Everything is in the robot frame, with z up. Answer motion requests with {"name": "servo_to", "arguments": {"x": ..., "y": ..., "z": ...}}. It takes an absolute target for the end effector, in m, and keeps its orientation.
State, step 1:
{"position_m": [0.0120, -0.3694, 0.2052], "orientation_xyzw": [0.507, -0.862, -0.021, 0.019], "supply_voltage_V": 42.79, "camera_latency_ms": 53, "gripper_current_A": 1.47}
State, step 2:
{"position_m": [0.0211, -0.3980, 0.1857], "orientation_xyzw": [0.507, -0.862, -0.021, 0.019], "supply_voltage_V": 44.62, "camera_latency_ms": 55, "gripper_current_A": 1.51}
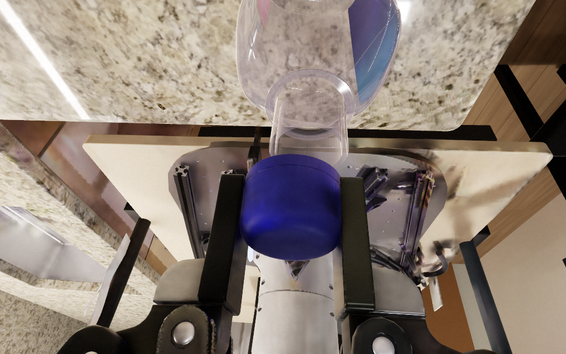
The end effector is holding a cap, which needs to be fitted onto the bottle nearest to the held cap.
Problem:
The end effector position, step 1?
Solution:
[0.0120, -0.3694, 0.2052]
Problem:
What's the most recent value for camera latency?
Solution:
55 ms
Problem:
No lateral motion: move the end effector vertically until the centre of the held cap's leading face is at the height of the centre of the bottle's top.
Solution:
{"name": "servo_to", "arguments": {"x": 0.0211, "y": -0.3980, "z": 0.1767}}
